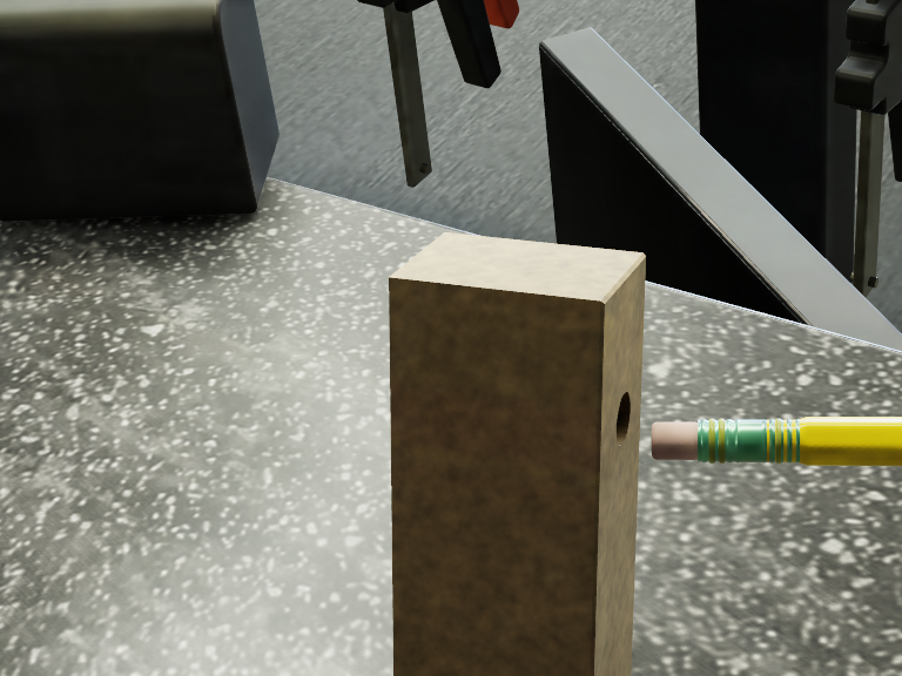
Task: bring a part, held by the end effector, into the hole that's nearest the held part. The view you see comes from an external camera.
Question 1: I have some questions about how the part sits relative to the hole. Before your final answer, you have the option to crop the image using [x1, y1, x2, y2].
[590, 290, 880, 580]
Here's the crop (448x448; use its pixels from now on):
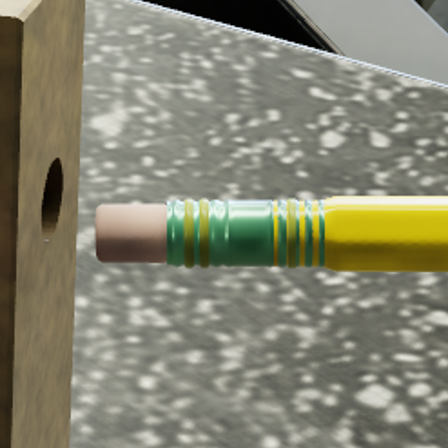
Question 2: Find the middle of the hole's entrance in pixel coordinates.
(52, 199)
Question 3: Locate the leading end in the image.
(96, 233)
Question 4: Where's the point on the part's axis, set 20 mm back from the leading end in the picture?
(287, 233)
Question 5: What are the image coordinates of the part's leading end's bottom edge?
(96, 262)
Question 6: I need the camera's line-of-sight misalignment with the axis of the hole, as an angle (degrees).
77
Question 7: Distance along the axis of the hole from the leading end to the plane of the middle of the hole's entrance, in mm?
5.7 mm
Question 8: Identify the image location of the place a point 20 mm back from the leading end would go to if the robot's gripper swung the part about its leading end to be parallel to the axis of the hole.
(283, 258)
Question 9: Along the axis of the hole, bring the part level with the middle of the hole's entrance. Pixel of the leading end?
(43, 226)
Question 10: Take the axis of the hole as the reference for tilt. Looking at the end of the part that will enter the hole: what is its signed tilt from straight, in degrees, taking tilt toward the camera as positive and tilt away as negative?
10°
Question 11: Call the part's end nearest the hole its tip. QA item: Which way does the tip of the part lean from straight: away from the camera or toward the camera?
The tip leans 10° toward the camera.
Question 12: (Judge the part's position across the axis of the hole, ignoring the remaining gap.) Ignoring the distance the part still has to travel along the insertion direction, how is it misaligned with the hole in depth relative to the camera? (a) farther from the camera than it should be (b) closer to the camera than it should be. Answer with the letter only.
b
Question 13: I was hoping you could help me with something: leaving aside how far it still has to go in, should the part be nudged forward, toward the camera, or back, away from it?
back
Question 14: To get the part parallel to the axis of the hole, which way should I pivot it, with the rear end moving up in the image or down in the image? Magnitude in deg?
8° down
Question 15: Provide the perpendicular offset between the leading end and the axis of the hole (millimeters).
3.8
